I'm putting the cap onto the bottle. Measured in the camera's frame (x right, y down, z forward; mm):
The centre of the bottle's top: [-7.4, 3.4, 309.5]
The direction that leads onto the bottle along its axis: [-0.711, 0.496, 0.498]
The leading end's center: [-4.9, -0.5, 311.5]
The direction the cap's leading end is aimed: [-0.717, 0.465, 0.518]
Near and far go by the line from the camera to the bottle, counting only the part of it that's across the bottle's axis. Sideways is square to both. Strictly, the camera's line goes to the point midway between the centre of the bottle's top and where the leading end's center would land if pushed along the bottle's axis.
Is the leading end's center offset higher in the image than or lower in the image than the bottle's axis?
Higher

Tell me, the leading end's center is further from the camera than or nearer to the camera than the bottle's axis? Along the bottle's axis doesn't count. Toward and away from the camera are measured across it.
Further

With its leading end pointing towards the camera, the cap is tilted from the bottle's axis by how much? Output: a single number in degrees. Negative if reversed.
-1

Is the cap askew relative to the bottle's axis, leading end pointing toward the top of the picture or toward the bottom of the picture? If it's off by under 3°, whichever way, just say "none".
none
